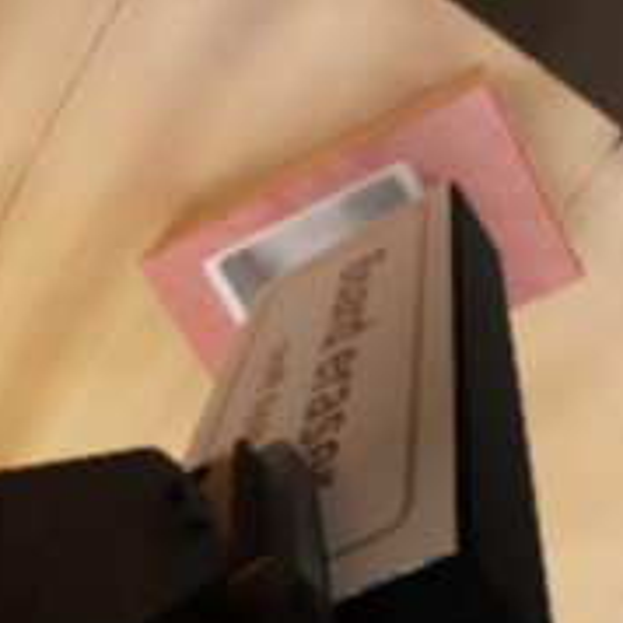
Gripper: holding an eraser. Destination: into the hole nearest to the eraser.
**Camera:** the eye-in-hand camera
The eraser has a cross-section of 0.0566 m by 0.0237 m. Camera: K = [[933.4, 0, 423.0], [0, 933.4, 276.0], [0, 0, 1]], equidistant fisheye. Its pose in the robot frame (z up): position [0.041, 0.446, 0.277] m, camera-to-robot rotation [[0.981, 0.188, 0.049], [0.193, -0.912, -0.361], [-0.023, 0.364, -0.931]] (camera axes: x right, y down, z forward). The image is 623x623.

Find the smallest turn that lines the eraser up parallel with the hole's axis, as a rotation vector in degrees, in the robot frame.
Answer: [-1, 0, 0]
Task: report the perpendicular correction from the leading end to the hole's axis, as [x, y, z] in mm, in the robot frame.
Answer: [-15.4, -10.2, 0.0]
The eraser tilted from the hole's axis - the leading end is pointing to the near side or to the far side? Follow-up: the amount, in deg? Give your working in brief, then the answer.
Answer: If it were straight, the eraser would be seen about 21° from end-on
It's seen about 23° from end-on
Its rear end leans 23 - 21 = 2° to the far side, so its leading end points to the near side
Answer: near side, 2 degrees
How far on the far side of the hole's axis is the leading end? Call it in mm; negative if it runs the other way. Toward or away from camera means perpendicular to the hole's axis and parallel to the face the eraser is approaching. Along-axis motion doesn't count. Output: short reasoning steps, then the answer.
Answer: Leading end at [377, 271], hole at [324, 255]
Gap along the axis ≈ 30.6 mm
Pushed straight in, it lands at [384, 231]
Its miss has a component of 39.5 px to the near side
Scale that way ≈ 3.41 px/mm
Offset = 39.5 / 3.41 = 11.6 mm
Answer: -11.6
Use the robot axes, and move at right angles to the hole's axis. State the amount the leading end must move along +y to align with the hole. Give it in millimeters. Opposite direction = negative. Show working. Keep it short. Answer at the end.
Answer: Move right ≈ -14.4 mm, along [1.00, -0.09, 0.00]
Move to the far side ≈ 11.6 mm, along [-0.09, -1.00, 0.00]
y: -14.4 × -0.09 + 11.6 × -1.0 = -10.3 mm
Answer: -10.3
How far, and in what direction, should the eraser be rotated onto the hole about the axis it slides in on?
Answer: 4 degrees clockwise
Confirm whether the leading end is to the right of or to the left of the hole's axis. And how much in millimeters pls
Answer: right, 14.4 mm
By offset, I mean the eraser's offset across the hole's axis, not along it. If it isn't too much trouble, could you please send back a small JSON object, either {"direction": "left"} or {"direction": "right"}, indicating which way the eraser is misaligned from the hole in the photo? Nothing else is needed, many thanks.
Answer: {"direction": "right"}
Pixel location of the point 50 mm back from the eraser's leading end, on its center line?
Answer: [360, 369]
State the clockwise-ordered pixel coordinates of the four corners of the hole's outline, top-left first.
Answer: [215, 262], [394, 171], [436, 248], [259, 333]
